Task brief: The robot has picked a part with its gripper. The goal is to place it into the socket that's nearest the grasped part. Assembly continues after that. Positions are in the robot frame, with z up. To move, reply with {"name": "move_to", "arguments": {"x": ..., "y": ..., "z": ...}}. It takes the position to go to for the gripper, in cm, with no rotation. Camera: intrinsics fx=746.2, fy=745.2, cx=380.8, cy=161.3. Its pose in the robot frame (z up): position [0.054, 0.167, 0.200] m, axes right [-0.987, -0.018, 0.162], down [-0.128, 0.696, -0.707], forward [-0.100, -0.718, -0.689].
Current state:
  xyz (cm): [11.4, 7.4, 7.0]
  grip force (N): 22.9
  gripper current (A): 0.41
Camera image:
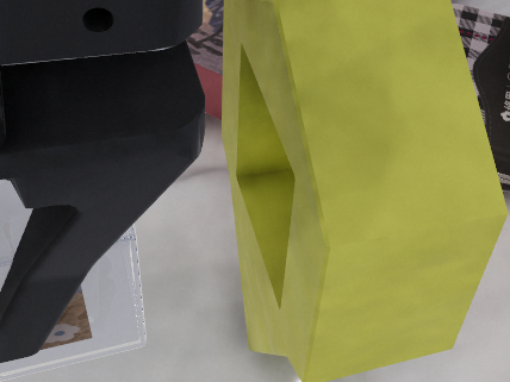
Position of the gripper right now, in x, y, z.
[11.4, 7.4, 7.0]
